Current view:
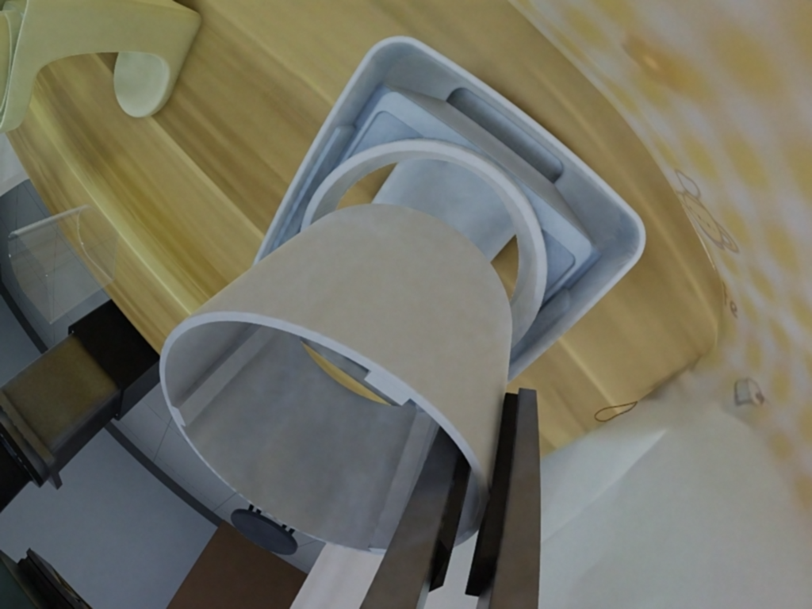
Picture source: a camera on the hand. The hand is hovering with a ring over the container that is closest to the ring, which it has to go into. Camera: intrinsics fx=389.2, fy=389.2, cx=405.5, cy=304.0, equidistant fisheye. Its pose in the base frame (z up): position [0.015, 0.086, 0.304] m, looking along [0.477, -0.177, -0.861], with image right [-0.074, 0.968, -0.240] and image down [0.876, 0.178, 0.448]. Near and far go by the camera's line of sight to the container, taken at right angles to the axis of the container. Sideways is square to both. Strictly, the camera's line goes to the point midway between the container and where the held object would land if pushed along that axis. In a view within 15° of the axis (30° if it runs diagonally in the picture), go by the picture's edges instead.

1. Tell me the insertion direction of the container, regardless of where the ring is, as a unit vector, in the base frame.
[0.00, 0.00, -1.00]

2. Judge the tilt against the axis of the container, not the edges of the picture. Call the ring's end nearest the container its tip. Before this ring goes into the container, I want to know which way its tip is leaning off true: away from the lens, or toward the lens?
Toward the lens

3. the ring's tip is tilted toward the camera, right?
yes

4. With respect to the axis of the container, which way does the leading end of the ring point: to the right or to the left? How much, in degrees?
0°

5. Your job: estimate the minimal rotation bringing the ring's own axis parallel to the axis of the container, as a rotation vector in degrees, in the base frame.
[-2, -3, 0]

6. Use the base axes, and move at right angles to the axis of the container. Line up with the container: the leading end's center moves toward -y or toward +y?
+y

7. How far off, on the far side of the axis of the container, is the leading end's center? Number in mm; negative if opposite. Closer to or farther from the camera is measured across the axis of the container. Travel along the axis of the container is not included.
21.8

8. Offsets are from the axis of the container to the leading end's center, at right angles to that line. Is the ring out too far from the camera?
Yes

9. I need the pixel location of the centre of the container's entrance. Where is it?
(420, 266)

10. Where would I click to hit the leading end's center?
(387, 323)

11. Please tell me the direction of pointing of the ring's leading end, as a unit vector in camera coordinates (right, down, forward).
[0.27, -0.49, 0.82]

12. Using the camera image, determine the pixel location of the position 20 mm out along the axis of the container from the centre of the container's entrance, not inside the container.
(405, 293)

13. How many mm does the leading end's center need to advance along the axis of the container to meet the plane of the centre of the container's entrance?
5.2 mm

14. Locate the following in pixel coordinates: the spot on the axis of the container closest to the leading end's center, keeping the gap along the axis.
(417, 272)

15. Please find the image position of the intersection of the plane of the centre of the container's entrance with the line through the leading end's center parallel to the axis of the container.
(391, 315)
